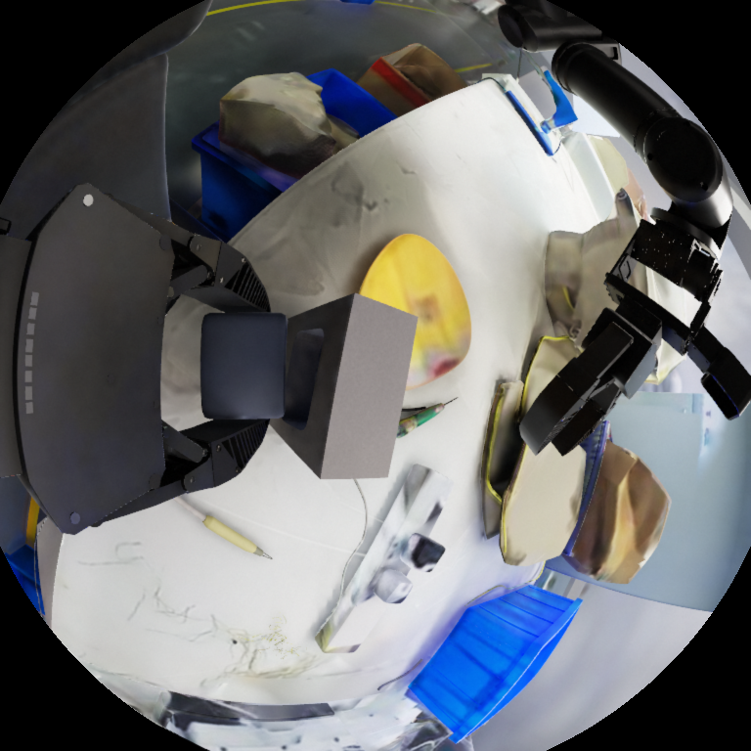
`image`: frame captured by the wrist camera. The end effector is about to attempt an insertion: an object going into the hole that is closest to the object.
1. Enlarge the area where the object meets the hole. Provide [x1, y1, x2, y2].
[190, 270, 430, 510]
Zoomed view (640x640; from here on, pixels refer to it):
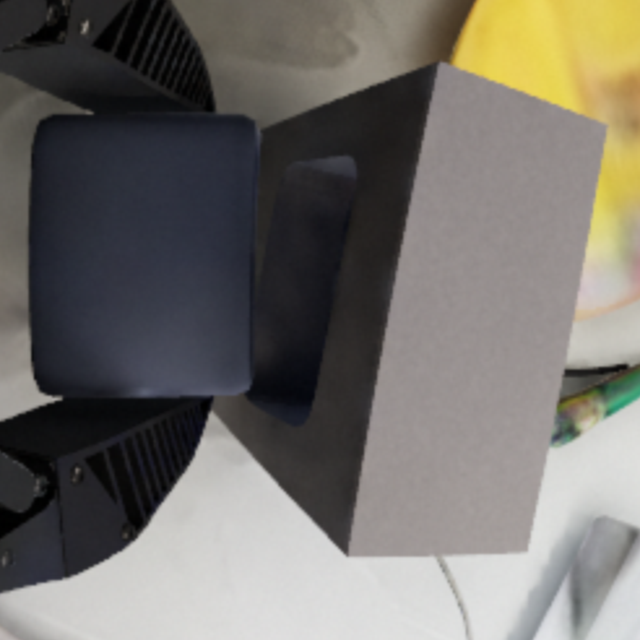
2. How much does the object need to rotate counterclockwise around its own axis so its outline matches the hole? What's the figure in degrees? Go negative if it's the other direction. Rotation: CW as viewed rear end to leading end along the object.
2
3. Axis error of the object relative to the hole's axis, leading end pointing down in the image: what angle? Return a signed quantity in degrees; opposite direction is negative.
-9
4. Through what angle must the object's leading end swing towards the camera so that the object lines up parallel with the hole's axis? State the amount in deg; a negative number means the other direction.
-12
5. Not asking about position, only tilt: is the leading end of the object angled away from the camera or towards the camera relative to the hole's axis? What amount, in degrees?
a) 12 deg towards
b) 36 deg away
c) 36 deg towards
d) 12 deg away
a
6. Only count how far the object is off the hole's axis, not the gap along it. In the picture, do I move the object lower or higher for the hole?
Move it lower in the picture.
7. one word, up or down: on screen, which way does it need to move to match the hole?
down
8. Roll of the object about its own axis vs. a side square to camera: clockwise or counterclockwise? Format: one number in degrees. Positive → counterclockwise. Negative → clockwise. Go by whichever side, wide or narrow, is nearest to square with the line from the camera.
-3
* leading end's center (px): (250, 255)
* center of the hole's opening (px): (291, 287)
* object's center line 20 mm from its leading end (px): (167, 254)
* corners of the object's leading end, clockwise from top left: (263, 110), (255, 412), (244, 361), (250, 135)
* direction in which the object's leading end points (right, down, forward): [0.93, 0.01, 0.36]
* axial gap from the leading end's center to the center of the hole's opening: 12 mm
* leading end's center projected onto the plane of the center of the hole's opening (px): (296, 264)
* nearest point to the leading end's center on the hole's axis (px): (245, 278)
